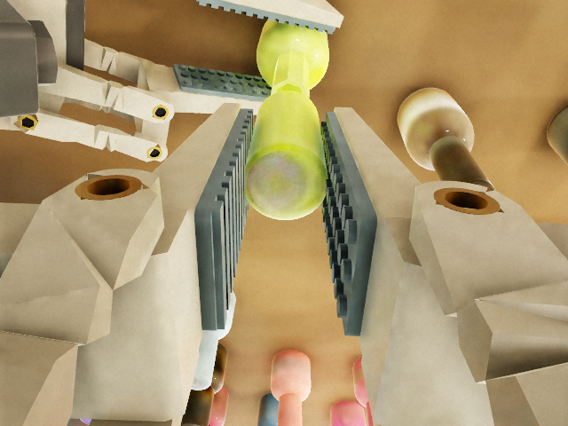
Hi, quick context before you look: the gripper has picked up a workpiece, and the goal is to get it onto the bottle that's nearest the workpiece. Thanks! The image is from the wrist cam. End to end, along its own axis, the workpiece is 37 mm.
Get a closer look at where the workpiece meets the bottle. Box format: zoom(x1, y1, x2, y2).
zoom(190, 0, 430, 240)
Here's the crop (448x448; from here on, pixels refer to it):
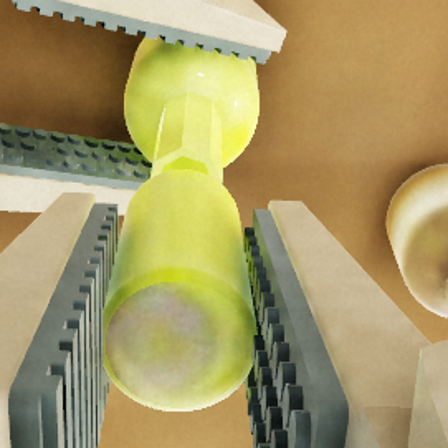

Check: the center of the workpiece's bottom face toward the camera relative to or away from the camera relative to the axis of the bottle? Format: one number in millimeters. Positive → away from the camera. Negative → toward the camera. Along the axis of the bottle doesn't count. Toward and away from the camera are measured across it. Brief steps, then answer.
Leading end at (182, 224), bottle at (185, 184)
Gap along the axis ≈ 25.9 mm
Pushed straight on, it lands at (186, 161)
Its miss has a component of 23.0 px toward the camera
Scale that way ≈ 5.63 px/mm
Offset = 23.0 / 5.63 = 4.1 mm
So: -4.1

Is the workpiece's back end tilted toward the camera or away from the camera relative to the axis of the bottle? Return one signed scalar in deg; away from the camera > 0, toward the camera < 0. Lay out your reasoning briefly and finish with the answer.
Leading end at (182, 224)
30 mm back along its center line: (178, 319)
If it were straight, that would be at (174, 335)
The difference has a component of 16.3 px toward the camera
At about 7.52 px/mm, that's 16.3 / 7.52 = 2.2 mm
Its back end leans asin(2.2 / 30) = 4° that way, so its leading end points away from the camera
So: -4

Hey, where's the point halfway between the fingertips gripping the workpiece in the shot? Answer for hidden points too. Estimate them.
(179, 282)

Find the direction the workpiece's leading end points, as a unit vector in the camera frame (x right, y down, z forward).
[0.02, -0.54, 0.84]

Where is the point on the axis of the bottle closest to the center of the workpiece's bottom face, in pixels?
(181, 250)
